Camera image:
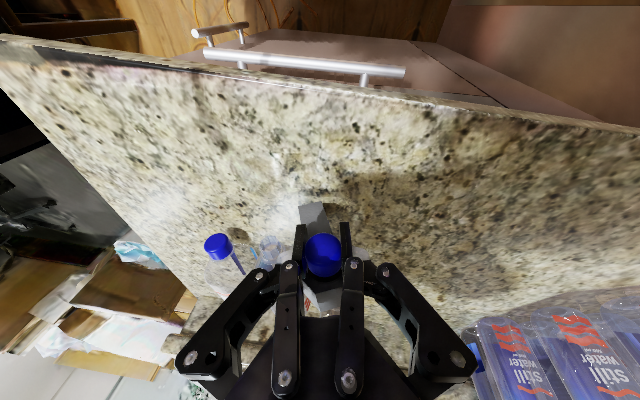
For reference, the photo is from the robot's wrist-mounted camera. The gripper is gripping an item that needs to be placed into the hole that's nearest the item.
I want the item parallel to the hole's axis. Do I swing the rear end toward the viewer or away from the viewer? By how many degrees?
2 deg away
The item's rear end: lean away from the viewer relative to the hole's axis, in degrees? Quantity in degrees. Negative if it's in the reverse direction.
-2
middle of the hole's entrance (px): (325, 263)
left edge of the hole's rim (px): (305, 266)
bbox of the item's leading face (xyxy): [307, 244, 342, 277]
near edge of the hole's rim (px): (328, 282)
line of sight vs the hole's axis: 30 deg
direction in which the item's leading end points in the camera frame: [0.11, 0.71, 0.70]
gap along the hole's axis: 0.19 cm
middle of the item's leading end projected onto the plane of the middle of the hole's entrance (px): (325, 261)
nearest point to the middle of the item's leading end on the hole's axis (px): (325, 261)
